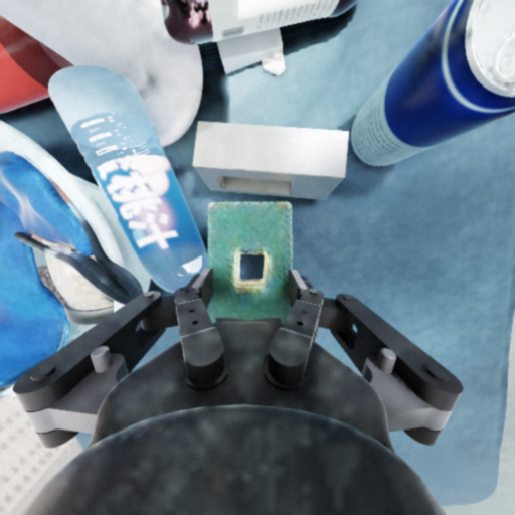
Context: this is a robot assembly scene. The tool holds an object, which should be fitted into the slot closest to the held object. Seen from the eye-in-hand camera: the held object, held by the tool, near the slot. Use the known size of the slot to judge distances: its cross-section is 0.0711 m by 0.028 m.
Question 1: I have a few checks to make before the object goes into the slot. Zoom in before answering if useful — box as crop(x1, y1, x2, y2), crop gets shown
crop(100, 120, 340, 360)
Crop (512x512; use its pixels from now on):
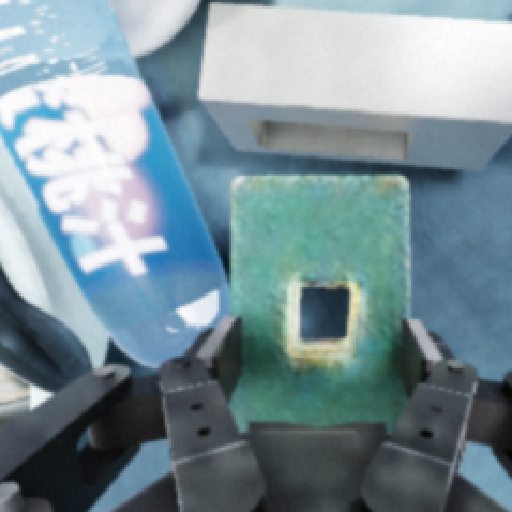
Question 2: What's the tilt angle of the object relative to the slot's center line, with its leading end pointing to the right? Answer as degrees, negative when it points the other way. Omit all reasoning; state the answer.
-6
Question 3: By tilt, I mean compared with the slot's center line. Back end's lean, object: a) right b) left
a
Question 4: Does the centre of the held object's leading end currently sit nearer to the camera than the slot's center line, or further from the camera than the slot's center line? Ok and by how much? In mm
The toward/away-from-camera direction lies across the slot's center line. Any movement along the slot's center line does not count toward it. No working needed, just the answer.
10 mm nearer
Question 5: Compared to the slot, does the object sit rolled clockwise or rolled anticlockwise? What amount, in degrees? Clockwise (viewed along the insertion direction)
3° clockwise
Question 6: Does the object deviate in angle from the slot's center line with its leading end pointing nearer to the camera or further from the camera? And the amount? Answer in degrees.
4° nearer
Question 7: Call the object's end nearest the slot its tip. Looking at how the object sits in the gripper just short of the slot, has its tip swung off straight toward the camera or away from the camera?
Its tip has swung 4° toward the camera.
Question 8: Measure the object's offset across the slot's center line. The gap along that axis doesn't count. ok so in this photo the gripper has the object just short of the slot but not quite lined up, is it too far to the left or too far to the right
too far to the left
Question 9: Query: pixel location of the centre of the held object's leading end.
(322, 182)
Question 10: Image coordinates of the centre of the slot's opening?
(330, 140)
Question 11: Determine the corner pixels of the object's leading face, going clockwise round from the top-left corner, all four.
(234, 172), (407, 173), (395, 189), (250, 189)
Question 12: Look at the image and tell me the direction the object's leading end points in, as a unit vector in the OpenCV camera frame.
[0.00, -1.00, -0.04]
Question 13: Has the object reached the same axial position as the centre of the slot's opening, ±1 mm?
no
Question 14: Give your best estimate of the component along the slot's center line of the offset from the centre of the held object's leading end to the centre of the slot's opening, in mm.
23
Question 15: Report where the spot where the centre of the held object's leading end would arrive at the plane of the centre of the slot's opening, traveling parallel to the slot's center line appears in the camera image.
(327, 129)
